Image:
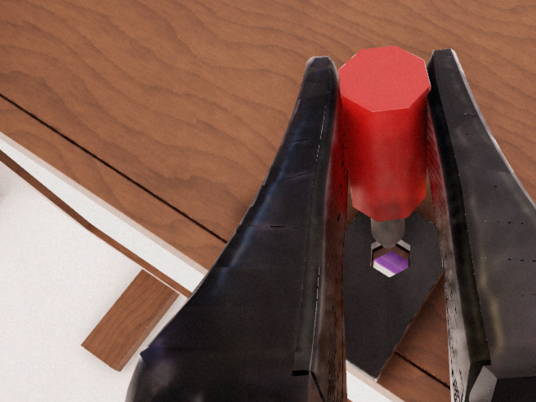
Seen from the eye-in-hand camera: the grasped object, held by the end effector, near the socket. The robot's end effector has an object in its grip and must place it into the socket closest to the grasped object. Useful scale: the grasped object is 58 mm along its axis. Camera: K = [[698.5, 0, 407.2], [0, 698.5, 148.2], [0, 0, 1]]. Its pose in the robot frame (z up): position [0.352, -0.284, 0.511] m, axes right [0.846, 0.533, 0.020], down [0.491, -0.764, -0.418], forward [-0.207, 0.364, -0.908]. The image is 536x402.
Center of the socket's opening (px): (390, 255)
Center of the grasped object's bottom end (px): (388, 241)
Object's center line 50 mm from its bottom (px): (384, 106)
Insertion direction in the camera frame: [-0.02, 0.42, 0.91]
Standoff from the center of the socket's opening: 2.0 mm
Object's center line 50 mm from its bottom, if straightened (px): (387, 158)
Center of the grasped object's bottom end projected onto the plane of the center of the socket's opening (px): (388, 243)
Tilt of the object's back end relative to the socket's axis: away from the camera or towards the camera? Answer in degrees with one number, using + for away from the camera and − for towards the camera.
13.4
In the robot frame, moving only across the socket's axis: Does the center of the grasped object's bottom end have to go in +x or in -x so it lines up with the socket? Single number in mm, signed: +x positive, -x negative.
2.1
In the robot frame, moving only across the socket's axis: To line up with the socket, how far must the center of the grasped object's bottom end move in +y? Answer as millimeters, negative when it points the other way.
-2.3
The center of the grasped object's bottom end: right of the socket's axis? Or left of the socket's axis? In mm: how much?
Left, 0.5 mm
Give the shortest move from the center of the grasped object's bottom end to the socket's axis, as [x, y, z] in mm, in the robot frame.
[2.1, -2.3, 0.0]
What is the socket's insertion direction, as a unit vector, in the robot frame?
[0.00, 0.00, -1.00]
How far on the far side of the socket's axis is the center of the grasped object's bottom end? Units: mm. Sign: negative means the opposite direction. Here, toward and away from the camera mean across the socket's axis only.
3.1
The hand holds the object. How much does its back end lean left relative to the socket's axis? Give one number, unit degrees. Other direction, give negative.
0.3
